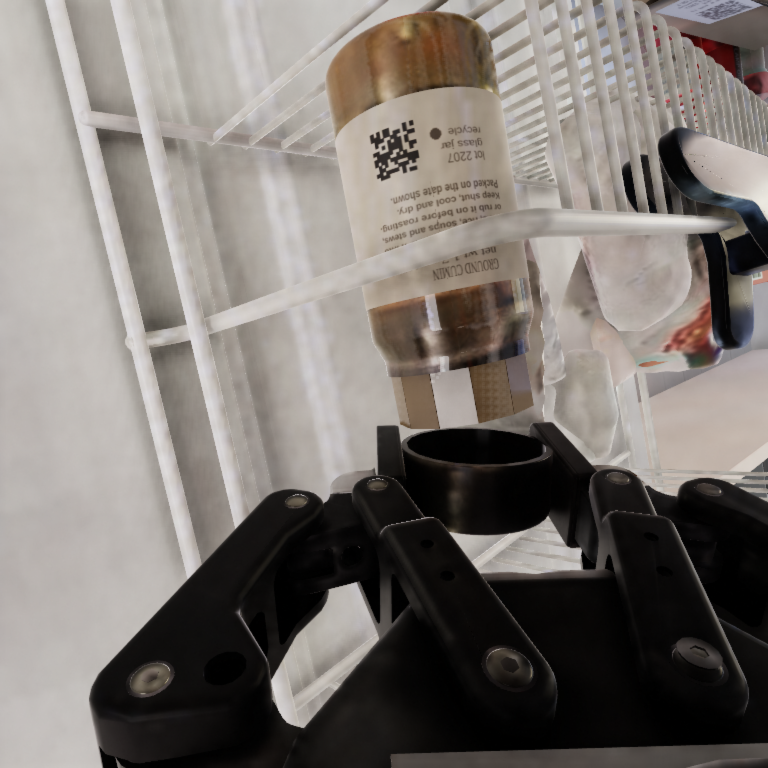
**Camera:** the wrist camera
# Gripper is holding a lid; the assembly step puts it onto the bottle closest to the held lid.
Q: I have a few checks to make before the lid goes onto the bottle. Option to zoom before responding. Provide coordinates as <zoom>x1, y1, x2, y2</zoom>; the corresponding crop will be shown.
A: <zoom>350, 340, 600, 590</zoom>
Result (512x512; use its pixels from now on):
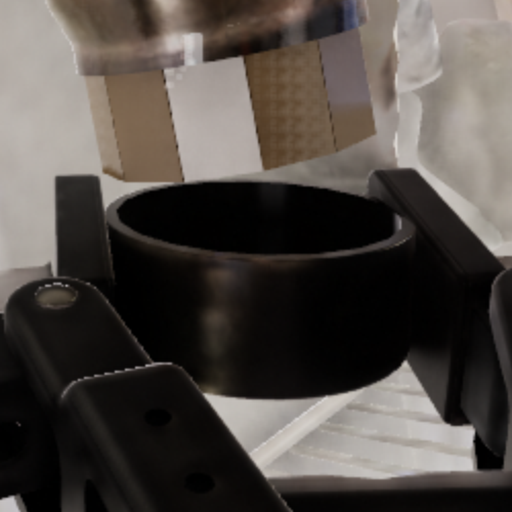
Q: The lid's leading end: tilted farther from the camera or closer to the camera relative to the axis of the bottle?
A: closer
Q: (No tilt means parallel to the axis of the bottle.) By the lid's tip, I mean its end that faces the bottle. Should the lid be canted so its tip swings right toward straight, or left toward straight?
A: Left
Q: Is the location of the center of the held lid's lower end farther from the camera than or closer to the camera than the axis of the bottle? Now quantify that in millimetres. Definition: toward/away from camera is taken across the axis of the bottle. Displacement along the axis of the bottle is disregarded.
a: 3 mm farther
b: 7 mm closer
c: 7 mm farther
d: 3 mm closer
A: a
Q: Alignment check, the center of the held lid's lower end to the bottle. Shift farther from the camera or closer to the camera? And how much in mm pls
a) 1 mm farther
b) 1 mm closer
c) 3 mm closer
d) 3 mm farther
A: c
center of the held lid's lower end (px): (256, 213)
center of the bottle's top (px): (239, 148)
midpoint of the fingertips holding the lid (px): (227, 222)
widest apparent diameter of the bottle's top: 273 px
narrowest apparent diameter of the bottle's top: 47 px
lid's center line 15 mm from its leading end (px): (254, 313)
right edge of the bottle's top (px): (378, 124)
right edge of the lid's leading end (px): (415, 217)
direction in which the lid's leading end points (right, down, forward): [-0.01, -0.99, -0.15]
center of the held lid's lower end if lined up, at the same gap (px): (252, 218)
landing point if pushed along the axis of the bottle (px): (243, 144)
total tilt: 11°
